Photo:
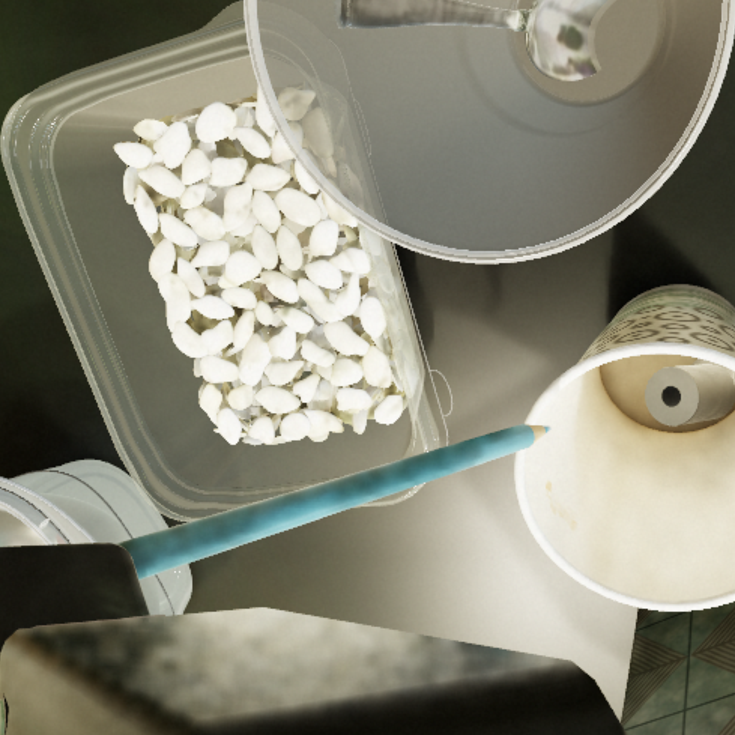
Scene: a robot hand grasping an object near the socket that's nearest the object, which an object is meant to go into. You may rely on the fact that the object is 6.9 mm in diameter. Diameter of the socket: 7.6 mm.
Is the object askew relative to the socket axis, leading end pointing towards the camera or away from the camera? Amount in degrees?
Away, 4 deg

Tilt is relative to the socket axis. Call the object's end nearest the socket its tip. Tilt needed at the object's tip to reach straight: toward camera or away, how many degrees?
Toward, 4°

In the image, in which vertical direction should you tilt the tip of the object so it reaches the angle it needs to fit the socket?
Down

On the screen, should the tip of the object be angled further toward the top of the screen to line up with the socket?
No
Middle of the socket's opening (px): [671, 396]
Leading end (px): [549, 428]
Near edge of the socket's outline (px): [680, 395]
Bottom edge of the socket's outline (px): [672, 406]
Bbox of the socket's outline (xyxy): [661, 385, 681, 406]
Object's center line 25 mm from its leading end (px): [503, 442]
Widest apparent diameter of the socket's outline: 21 px
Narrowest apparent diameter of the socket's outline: 19 px
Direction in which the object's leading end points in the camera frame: [0.59, -0.12, 0.80]
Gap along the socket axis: 0.0784 m
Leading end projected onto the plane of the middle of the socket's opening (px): [674, 409]
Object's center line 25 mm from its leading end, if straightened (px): [497, 435]
